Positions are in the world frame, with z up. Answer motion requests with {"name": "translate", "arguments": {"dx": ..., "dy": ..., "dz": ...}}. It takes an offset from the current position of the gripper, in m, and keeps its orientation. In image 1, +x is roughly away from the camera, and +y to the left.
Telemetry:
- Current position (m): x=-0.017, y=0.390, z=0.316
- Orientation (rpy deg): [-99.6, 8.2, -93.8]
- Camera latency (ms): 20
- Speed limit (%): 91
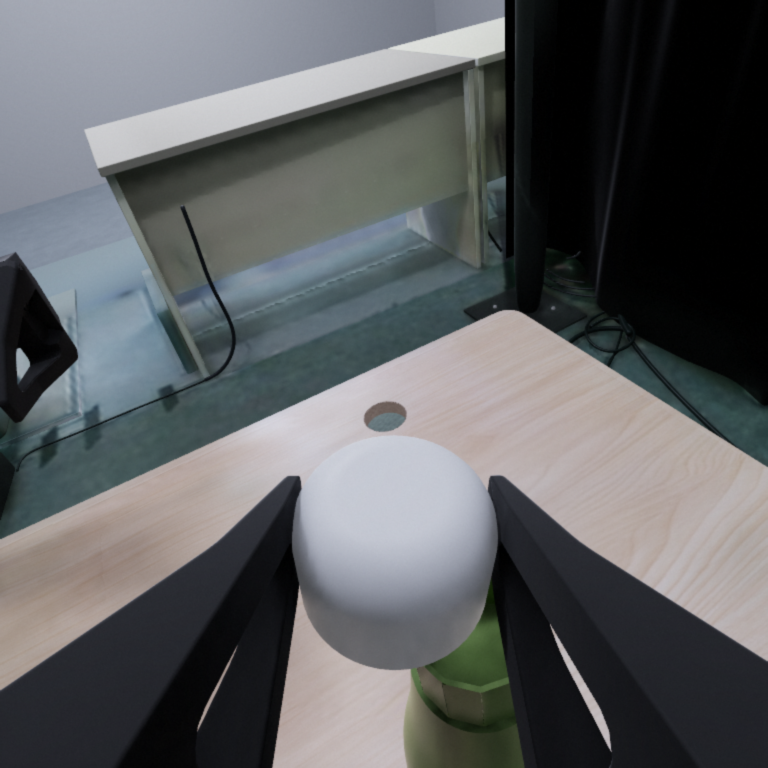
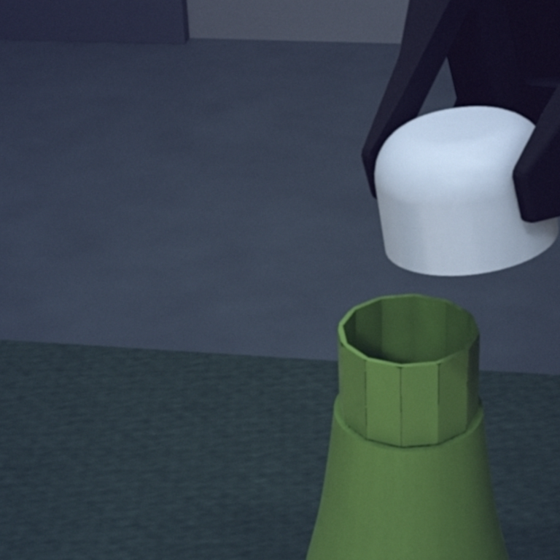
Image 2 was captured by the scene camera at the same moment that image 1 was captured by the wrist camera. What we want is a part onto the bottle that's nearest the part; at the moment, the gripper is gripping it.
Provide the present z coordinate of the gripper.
0.316
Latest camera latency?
20 ms
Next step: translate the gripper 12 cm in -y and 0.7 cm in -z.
{"name": "translate", "arguments": {"dx": 0.000, "dy": -0.120, "dz": -0.007}}
